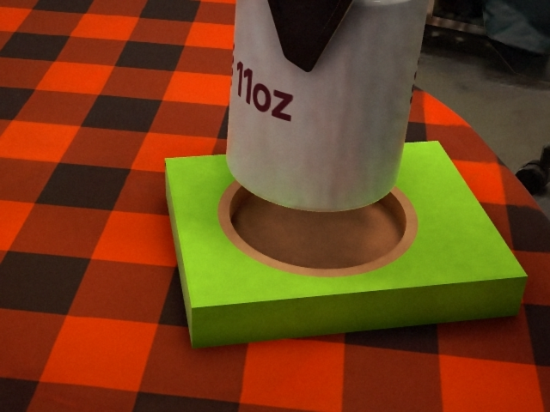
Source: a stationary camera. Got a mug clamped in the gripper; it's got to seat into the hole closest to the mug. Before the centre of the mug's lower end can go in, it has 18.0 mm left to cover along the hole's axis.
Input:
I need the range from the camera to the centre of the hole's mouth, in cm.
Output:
43.5 cm
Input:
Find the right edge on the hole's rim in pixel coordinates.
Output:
(408, 220)
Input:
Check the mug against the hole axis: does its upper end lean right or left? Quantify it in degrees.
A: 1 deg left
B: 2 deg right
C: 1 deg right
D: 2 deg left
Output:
B
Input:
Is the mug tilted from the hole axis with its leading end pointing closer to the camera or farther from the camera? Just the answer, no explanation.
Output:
closer
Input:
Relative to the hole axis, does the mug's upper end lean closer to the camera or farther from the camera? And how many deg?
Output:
2 deg farther
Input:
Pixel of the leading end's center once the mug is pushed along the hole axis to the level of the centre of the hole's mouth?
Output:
(309, 198)
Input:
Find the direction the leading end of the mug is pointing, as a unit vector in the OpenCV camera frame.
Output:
[-0.07, 0.84, 0.54]
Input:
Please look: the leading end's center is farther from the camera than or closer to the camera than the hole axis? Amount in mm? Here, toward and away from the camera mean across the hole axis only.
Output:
11.7 mm farther
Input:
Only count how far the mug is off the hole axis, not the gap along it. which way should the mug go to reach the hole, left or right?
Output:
right
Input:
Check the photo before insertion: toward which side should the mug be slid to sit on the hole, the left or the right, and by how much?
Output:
The right, 4.5 mm
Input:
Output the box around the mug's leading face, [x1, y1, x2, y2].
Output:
[227, 126, 395, 214]
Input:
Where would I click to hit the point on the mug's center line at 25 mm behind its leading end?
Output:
(317, 120)
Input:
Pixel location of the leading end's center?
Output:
(311, 167)
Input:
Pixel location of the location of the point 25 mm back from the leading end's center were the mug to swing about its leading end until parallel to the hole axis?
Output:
(315, 120)
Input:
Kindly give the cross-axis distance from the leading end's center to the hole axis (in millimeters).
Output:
12.6
